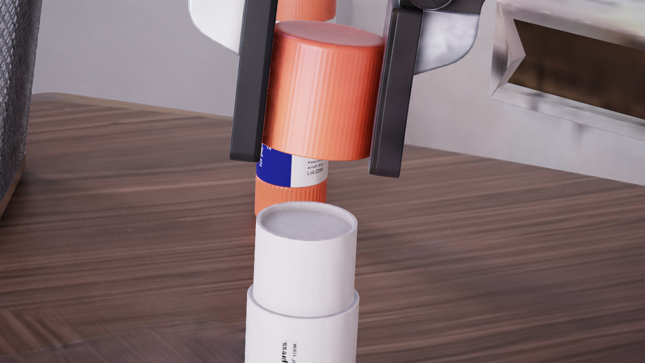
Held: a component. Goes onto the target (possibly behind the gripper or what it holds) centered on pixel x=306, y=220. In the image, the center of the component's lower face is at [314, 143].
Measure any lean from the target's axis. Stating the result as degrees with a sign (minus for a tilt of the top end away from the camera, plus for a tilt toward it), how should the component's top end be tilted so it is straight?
+6°

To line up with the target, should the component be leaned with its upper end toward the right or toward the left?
Its upper end should be leaned toward the left.

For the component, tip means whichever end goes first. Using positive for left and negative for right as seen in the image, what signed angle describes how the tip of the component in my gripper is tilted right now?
5°

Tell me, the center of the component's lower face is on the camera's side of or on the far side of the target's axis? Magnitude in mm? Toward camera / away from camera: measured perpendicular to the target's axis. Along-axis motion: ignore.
9.5 mm to the camera's side
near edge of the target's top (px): [305, 241]
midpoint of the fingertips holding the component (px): [314, 157]
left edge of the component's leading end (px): [255, 135]
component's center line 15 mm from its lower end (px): [324, 78]
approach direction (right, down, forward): [-0.05, 0.93, 0.37]
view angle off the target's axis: 67°
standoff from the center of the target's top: 22.8 mm
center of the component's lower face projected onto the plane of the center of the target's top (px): [310, 236]
